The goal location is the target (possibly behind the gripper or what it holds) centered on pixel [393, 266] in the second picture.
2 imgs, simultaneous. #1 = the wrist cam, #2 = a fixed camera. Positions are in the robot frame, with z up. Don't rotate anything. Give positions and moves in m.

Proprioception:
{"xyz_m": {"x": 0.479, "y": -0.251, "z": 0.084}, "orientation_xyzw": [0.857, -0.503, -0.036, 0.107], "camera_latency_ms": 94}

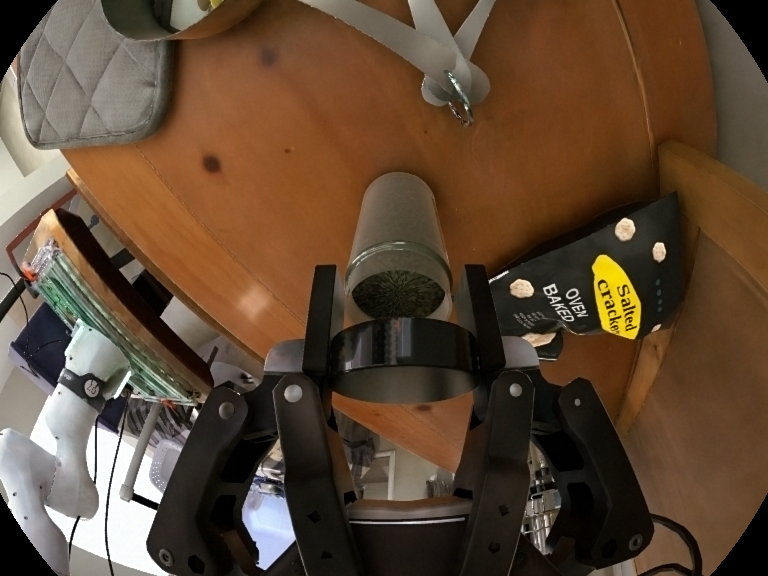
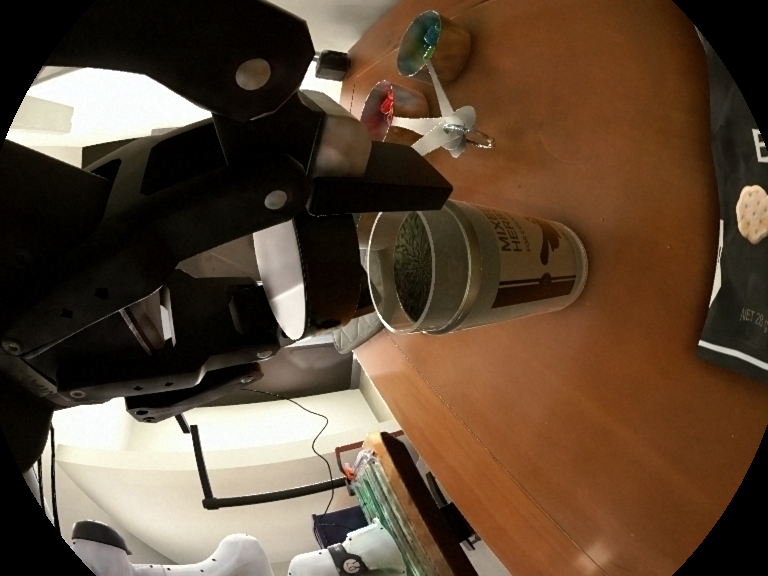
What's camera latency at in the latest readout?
94 ms
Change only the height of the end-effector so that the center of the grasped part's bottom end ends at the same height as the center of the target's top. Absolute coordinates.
{"x": 0.479, "y": -0.251, "z": 0.061}
